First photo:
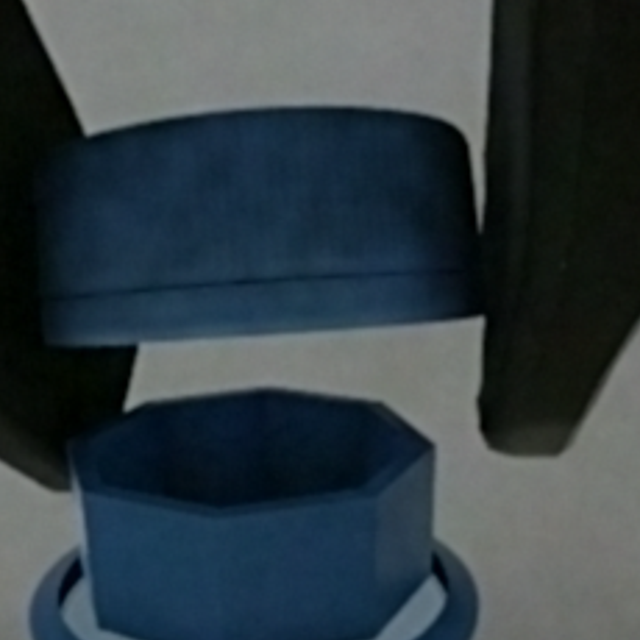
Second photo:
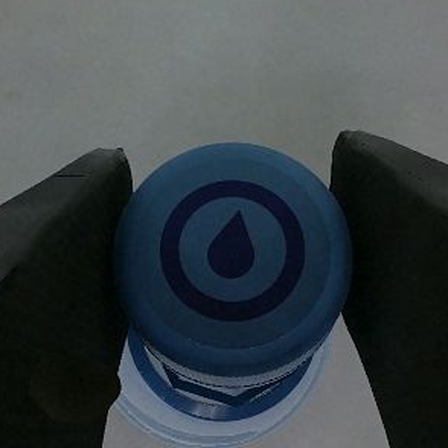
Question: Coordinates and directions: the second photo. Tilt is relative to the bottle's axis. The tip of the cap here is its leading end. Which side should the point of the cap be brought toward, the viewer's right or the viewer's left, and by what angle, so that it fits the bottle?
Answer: The viewer's left, 3°
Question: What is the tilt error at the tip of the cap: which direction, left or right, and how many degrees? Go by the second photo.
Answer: Right, 3°
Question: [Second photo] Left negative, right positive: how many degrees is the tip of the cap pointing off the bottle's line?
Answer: 3°
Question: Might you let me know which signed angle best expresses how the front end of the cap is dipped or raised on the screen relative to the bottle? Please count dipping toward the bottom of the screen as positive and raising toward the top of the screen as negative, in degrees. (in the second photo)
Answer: +10°
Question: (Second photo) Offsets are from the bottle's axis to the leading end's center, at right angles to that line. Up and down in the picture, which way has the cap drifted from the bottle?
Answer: Up
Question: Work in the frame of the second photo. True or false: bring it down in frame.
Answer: True
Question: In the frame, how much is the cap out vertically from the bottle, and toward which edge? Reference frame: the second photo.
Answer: 6.1 mm, toward the top edge
